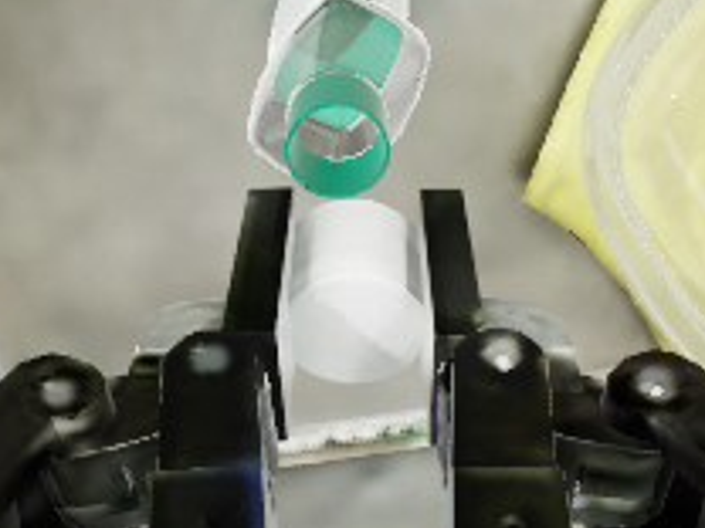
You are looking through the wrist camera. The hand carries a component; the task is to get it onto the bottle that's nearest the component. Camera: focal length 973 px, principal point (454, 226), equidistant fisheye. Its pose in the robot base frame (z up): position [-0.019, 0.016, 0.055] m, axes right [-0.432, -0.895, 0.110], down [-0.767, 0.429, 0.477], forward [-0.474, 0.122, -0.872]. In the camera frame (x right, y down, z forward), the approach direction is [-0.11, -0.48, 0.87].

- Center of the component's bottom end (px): (352, 255)
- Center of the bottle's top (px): (337, 151)
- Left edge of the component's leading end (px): (282, 256)
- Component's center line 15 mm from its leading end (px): (354, 316)
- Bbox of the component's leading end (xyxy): [282, 198, 421, 307]
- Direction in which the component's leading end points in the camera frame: [-0.10, -0.60, 0.79]
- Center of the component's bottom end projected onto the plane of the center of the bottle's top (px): (349, 174)

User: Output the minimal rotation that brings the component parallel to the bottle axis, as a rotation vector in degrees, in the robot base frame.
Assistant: [4, 7, 0]

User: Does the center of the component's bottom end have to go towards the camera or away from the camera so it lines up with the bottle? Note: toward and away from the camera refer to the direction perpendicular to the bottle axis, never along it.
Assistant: Towards

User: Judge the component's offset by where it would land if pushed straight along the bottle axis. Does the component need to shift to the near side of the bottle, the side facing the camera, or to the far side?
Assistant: near

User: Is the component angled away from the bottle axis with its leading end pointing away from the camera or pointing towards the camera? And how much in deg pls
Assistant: Towards, 8°

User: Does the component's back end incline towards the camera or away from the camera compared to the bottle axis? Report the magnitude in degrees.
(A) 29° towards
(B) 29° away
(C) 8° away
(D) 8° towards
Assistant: C

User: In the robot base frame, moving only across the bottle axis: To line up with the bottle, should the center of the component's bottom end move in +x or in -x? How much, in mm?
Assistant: +x, 5 mm

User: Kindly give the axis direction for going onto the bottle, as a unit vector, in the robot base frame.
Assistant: [0.00, 0.00, -1.00]

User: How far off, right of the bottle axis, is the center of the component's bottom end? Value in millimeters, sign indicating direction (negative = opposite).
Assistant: 2

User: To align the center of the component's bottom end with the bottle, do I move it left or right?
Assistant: Left
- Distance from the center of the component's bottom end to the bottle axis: 5 mm
